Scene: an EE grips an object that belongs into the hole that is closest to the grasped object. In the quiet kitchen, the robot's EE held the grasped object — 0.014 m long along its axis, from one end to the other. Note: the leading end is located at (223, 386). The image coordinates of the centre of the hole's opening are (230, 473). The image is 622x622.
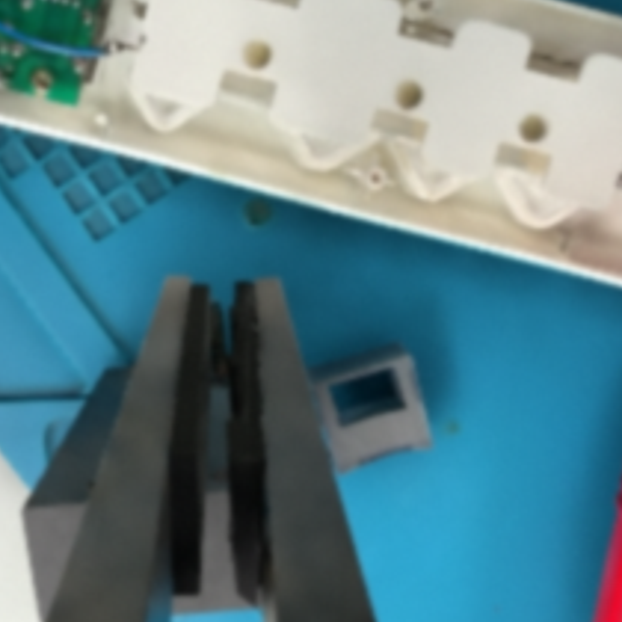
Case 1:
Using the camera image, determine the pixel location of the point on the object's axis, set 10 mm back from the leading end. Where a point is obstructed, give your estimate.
(216, 326)
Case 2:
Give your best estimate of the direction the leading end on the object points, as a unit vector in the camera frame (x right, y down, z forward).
[0.11, 0.98, 0.19]
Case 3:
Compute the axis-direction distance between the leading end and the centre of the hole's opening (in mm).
15.8 mm
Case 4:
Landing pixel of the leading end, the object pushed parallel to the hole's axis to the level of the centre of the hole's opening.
(233, 478)
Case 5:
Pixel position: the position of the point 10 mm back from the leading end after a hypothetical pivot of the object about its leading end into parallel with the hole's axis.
(216, 326)
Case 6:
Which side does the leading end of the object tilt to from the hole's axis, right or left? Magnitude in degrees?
left, 0.2 deg
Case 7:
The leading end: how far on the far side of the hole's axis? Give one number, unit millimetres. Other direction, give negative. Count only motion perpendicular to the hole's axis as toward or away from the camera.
-1.9
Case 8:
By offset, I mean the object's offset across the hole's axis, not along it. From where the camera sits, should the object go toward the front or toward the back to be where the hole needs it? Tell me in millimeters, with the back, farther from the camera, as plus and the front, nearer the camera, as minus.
+1.9 mm
